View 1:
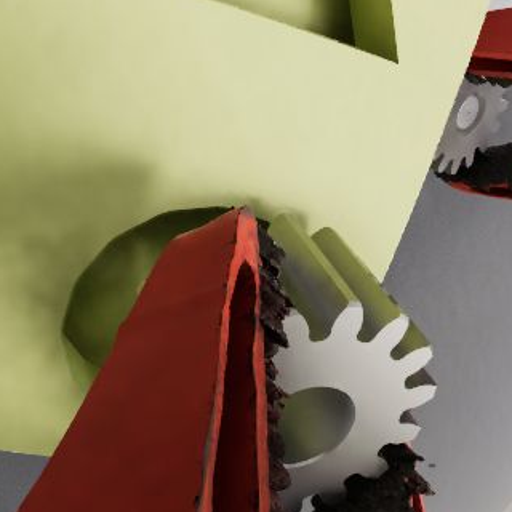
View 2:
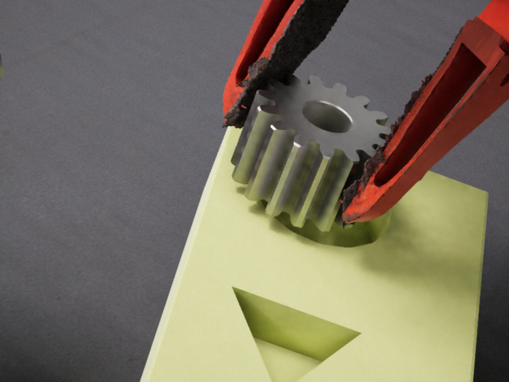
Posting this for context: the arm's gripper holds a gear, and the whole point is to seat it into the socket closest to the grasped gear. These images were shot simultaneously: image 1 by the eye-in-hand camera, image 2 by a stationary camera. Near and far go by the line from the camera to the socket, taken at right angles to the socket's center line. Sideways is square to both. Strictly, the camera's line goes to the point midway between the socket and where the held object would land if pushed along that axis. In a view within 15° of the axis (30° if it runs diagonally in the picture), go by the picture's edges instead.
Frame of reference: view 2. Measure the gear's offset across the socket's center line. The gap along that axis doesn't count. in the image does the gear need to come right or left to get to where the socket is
right
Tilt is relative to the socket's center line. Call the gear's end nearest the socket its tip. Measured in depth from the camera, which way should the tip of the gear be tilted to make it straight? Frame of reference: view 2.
Away from the camera
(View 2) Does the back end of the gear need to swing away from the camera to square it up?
No
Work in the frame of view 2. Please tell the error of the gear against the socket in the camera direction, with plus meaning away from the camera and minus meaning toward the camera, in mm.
-4.4 mm
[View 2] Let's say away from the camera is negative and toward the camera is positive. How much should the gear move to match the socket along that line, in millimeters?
-4.4 mm
